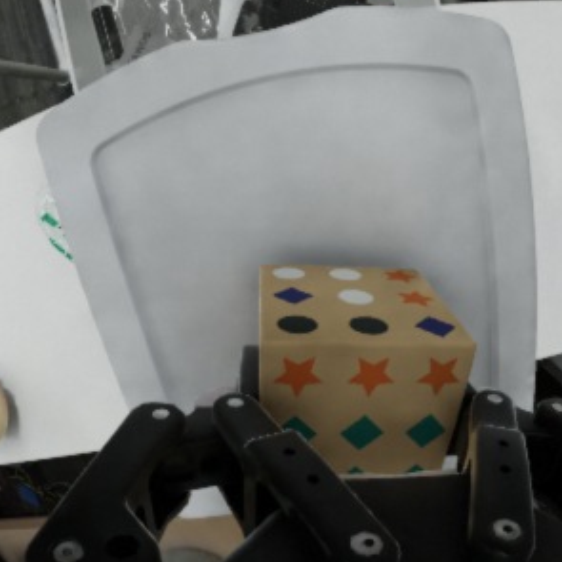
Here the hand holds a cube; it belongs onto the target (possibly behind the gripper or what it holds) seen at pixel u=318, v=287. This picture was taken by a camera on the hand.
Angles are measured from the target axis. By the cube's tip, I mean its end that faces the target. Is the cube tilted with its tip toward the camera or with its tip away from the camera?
It's tilted 5° with its tip toward the camera.

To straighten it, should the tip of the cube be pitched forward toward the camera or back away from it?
The tip should be pitched back away from the camera.

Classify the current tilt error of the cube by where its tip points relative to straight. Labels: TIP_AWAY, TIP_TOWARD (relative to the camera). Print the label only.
TIP_TOWARD

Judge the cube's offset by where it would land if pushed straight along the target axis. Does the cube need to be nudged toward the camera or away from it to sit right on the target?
Toward it

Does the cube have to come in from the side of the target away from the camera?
Yes

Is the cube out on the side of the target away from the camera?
Yes

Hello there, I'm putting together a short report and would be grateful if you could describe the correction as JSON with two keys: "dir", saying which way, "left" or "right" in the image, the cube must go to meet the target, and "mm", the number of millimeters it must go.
{"dir": "left", "mm": 2}

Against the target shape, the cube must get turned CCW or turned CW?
CCW
